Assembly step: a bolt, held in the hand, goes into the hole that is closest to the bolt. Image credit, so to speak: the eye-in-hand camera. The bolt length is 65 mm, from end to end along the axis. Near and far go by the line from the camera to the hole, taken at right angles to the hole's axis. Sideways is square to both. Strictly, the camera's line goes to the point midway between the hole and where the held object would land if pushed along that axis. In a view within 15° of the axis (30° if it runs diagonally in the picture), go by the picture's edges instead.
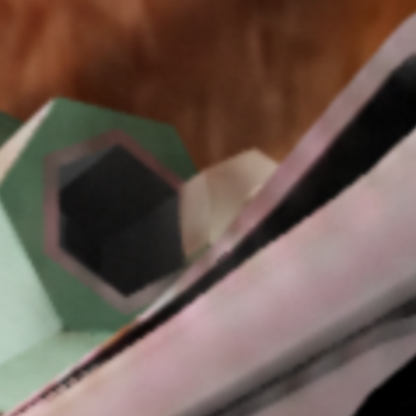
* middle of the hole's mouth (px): (121, 218)
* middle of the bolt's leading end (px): (232, 233)
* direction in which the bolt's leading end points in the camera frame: [-0.64, 0.42, 0.64]
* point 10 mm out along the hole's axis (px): (170, 185)
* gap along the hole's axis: 2.0 mm
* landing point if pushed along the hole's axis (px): (222, 239)

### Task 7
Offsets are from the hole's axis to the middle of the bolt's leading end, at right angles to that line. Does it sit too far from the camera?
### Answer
Yes.

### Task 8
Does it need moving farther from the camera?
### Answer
No.

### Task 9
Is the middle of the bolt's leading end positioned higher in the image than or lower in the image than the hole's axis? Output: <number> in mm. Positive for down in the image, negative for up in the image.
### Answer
8.1

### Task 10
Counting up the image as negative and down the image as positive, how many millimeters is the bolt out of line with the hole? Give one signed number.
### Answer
+8.1 mm
